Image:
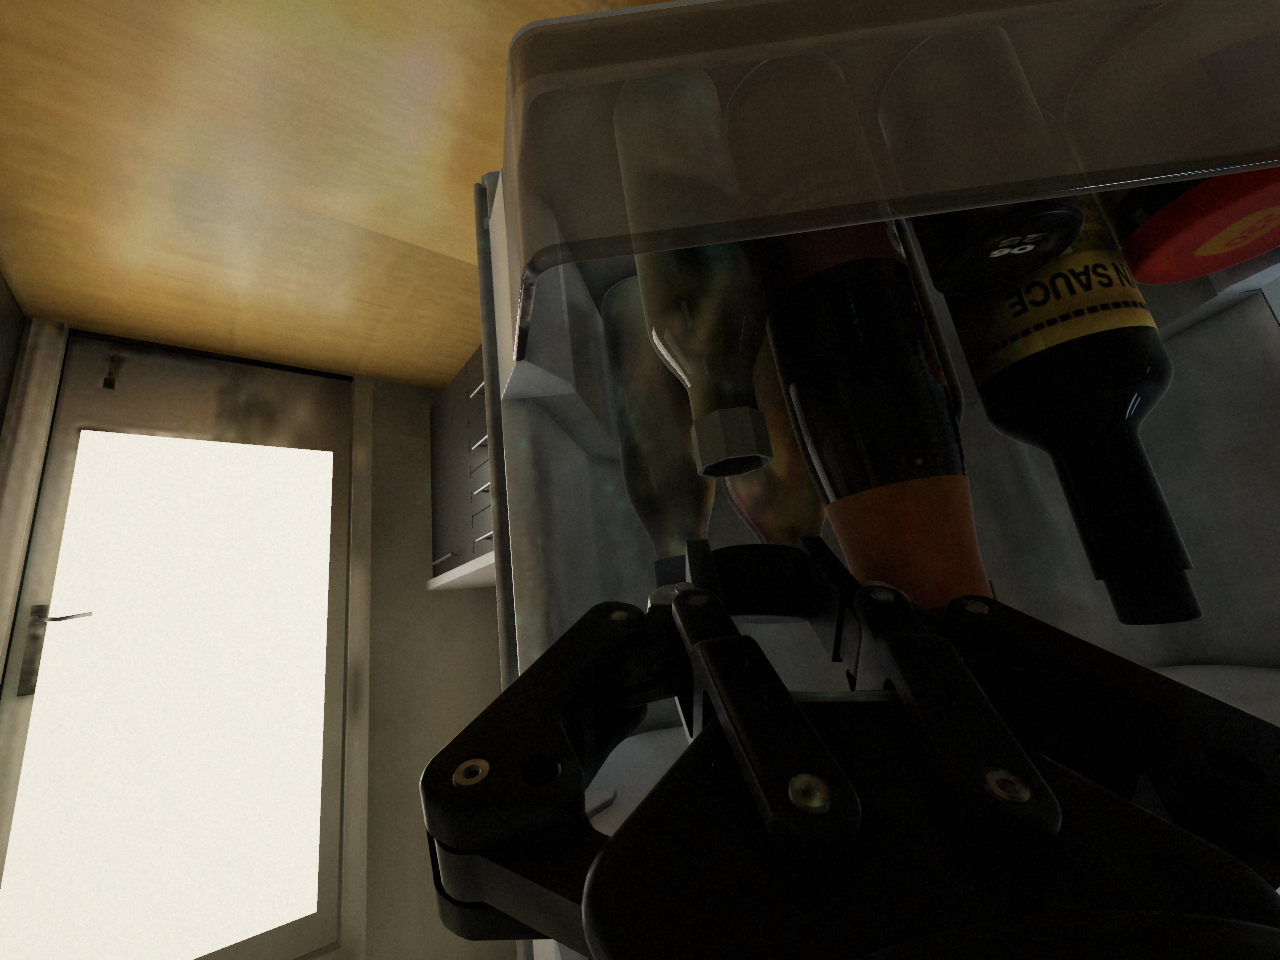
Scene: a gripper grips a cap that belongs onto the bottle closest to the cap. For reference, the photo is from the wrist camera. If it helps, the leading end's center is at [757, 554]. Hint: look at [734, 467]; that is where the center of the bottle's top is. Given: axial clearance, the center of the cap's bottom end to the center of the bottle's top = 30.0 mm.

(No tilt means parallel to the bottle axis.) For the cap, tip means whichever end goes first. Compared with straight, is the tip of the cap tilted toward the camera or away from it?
The tip is tilted 7° away from the camera.

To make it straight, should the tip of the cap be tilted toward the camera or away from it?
The tip should be tilted 7° toward the camera.

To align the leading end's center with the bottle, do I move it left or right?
Left

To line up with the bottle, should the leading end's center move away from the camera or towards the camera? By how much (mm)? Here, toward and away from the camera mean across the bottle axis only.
Away, 3.7 mm

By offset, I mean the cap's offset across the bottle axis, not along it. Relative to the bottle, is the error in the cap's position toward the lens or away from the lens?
Toward the lens
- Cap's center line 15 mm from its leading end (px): [759, 603]
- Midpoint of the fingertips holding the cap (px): [750, 566]
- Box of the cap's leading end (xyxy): [707, 543, 808, 563]
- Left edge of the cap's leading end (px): [707, 555]
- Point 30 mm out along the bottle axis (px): [752, 556]
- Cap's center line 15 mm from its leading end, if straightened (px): [767, 603]
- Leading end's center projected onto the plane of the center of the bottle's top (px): [738, 463]
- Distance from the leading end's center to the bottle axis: 4.0 mm
